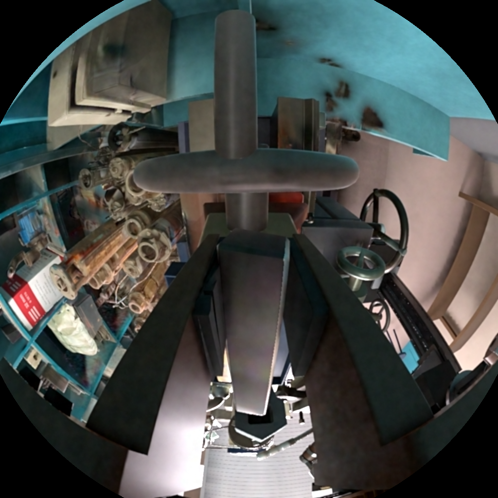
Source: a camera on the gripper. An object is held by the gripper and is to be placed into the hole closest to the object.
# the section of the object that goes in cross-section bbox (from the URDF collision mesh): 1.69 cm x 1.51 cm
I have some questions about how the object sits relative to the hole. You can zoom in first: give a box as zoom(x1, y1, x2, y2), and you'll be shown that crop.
zoom(200, 320, 320, 440)
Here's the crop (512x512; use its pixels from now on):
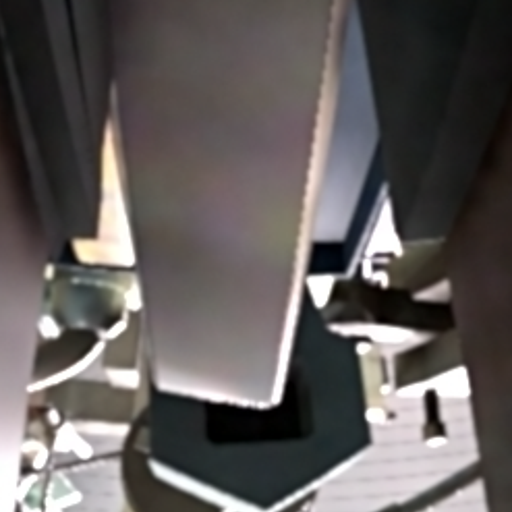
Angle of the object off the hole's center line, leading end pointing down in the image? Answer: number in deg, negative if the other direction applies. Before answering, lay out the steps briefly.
Leading end at (224, 354)
50 mm back along its center line: (234, 155)
If it were straight, that would be at (233, 213)
The difference has a component of 59.6 px up in the image
At about 9.4 px/mm, that's 59.6 / 9.4 = 6.3 mm
Its rear end leans asin(6.3 / 50) = 7° that way, so its leading end points down in the image
Final answer: 7
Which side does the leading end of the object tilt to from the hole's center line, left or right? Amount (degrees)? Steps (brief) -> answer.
Leading end at (224, 354)
50 mm back along its center line: (234, 155)
If it were straight, that would be at (233, 213)
The difference has a component of 2.1 px right
At about 11.21 px/mm, that's 2.1 / 11.21 = 0.2 mm
Its rear end leans asin(0.2 / 50) = 0° that way
Final answer: 0°
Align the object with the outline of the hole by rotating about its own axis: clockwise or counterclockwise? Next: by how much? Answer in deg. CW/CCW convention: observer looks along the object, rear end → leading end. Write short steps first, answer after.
Across its leading end, its midline runs from (163, 343) to (285, 363)
Matched to the hole, that would run from (162, 356) to (285, 351)
So it's rolled about 14° clockwise
Final answer: Counterclockwise, 14°
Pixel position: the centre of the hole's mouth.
(258, 400)
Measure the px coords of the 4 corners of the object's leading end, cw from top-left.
(176, 300), (293, 318), (276, 410), (150, 389)
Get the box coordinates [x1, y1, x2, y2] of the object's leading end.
[150, 300, 293, 410]
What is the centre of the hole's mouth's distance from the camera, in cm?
15.6 cm
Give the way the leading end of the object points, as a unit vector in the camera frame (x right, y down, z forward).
[-0.01, 0.93, 0.37]
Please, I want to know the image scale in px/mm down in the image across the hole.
5.1
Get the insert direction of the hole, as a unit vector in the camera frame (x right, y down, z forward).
[0.00, 0.88, 0.48]
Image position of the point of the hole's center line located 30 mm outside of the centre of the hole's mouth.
(268, 360)
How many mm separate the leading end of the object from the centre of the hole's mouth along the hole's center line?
Hard to tell when looking along the axis: roughly 29 to 46 mm. A look from the side would settle it.
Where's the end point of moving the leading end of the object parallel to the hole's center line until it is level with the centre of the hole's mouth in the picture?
(220, 400)
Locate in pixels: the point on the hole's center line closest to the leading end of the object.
(270, 354)
